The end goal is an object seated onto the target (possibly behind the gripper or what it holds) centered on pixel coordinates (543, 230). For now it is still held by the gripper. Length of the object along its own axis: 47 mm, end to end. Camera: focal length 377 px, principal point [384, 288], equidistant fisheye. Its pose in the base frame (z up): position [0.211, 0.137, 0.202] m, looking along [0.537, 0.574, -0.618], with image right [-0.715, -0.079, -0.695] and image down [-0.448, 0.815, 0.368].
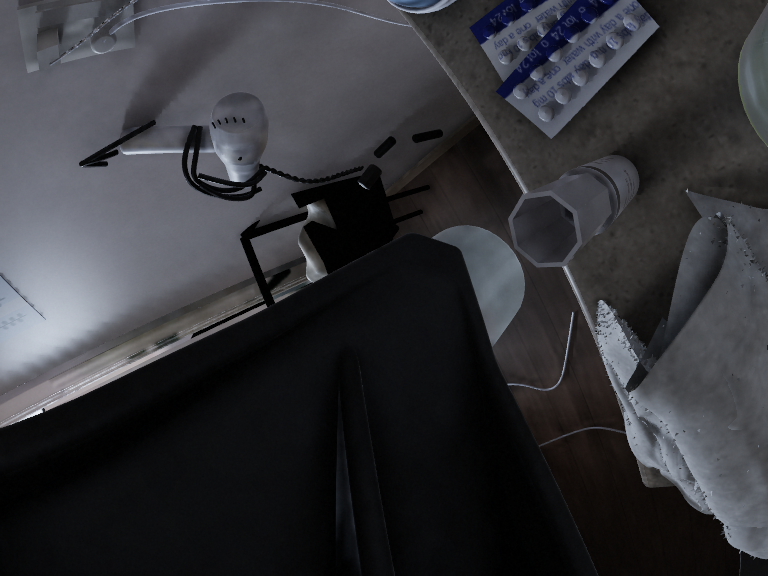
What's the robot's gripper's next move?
Swing the object's tail end 7° to the left and 3° toward the top of the picture, pivoting on its leading end. Shift the object 9 mm to the right and 10 mm toward the top of the picture. Then slide it straight on.

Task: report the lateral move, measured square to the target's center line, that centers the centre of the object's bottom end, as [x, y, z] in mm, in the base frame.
[-7.9, -10.5, 0.0]

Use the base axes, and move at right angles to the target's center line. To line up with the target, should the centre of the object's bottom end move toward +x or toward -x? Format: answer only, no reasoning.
-x

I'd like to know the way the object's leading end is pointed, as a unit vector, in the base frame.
[0.12, -0.03, -0.99]

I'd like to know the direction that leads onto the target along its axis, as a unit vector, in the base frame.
[0.00, 0.00, -1.00]

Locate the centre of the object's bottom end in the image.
[475, 275]

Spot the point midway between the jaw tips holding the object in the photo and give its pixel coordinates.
[395, 286]

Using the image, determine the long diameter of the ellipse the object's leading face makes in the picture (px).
107

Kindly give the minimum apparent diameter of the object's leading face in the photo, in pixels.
86

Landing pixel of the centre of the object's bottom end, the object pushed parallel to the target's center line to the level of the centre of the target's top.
[513, 250]

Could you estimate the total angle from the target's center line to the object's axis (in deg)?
7
